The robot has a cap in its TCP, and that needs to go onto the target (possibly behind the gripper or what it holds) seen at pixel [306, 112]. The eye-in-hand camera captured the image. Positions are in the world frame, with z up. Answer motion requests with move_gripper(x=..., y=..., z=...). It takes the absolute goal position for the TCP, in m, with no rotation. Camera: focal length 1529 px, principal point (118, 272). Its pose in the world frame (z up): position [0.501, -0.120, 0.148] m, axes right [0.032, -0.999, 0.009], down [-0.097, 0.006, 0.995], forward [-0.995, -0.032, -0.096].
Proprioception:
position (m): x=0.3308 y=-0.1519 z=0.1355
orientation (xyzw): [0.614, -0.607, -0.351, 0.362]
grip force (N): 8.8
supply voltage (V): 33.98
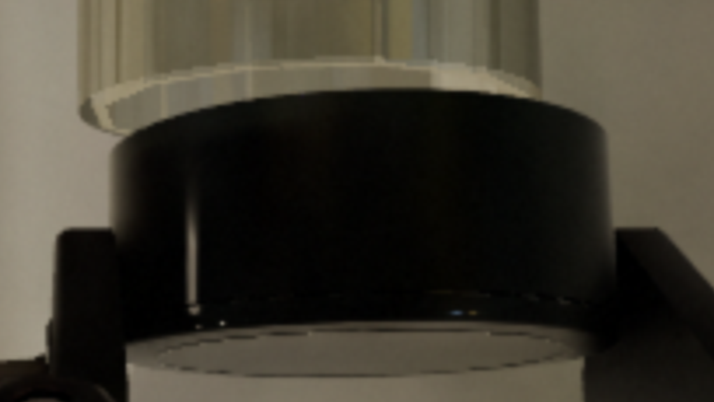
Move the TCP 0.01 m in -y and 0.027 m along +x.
move_gripper(x=0.3578, y=-0.1619, z=0.1355)
